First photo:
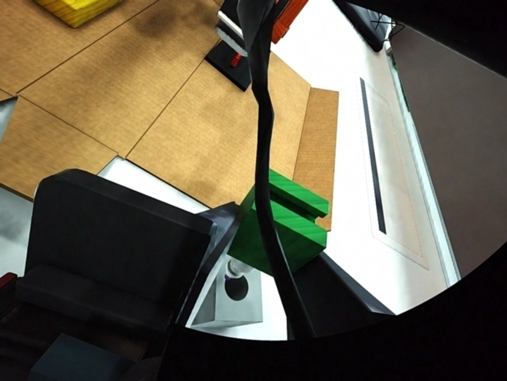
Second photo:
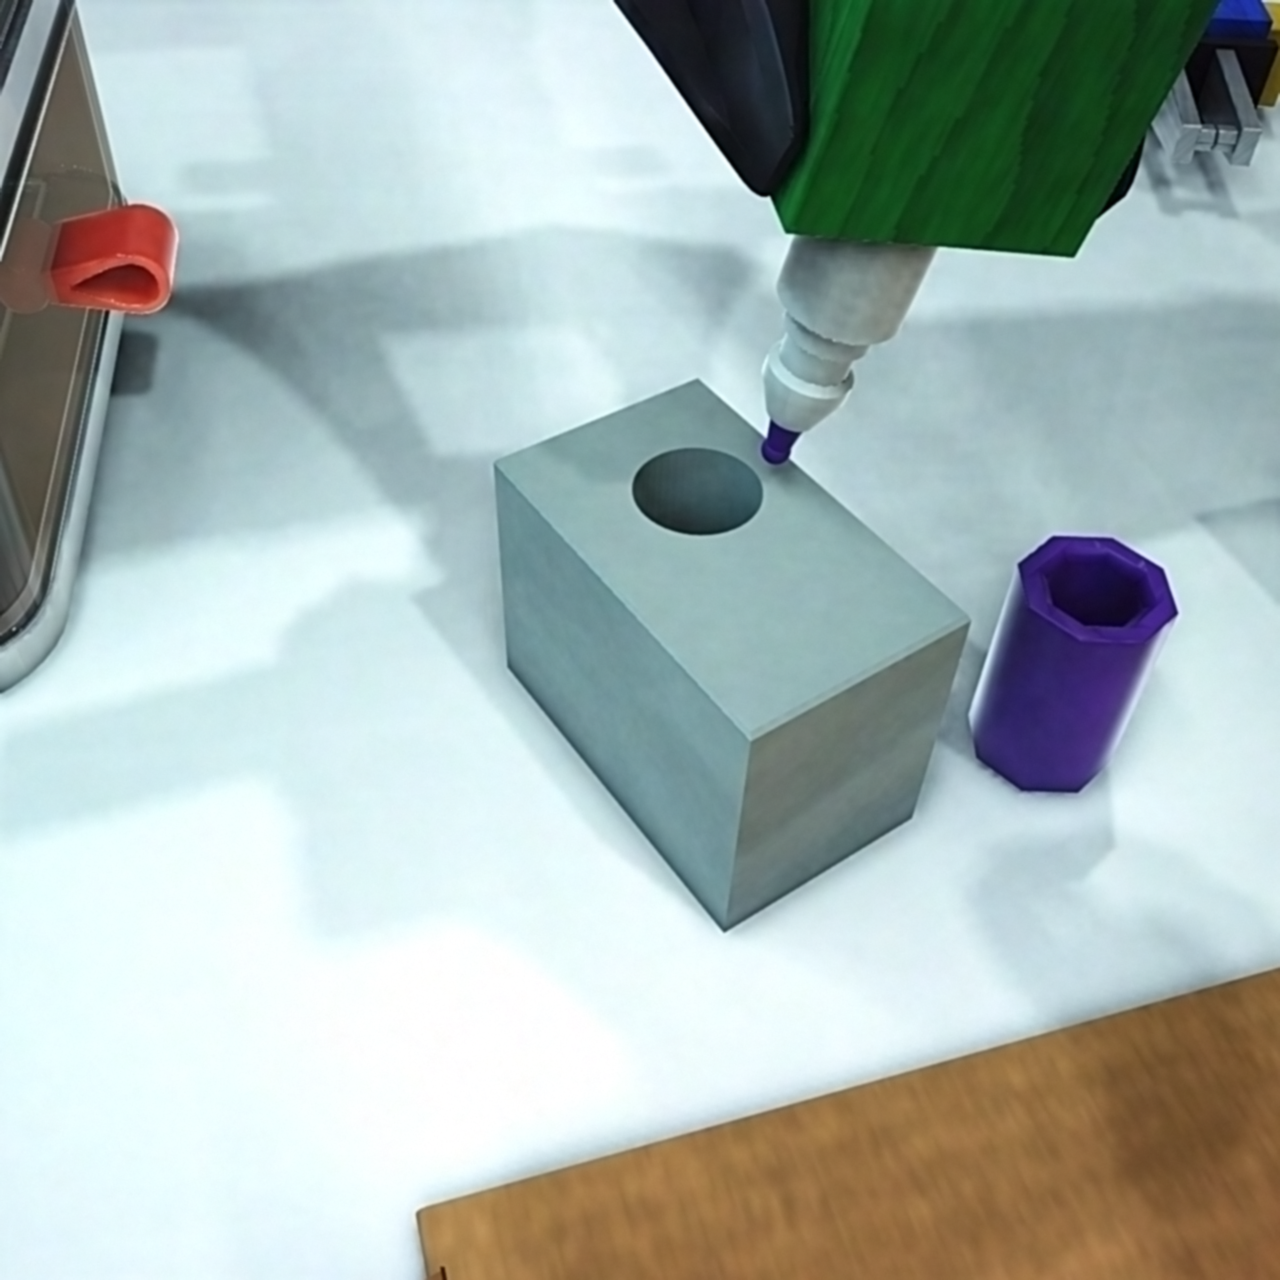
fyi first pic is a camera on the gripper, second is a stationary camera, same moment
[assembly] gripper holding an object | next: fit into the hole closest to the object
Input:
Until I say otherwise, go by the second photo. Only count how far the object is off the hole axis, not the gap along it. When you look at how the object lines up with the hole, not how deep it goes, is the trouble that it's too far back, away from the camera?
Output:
Yes
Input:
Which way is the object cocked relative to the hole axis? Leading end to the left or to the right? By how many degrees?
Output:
12° left
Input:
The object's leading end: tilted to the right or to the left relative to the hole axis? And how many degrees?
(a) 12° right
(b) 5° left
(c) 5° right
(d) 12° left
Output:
d
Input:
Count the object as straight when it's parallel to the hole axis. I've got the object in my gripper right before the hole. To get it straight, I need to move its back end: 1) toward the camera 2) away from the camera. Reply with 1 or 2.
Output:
2
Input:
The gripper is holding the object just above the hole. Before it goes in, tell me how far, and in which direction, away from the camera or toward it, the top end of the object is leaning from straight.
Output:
2 degrees, toward the camera
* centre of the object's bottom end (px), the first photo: [226, 277]
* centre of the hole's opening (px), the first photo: [236, 286]
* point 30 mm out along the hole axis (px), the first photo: [268, 274]
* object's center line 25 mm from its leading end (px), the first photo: [244, 258]
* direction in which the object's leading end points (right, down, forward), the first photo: [-0.42, 0.60, 0.68]
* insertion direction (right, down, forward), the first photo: [-0.55, 0.44, 0.71]
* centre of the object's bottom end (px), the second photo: [771, 460]
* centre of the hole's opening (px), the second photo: [697, 490]
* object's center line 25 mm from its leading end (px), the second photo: [844, 290]
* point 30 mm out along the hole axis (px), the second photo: [714, 269]
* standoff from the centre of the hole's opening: 3 mm
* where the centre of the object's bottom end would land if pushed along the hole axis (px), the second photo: [769, 480]
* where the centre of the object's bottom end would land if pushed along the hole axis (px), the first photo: [223, 278]
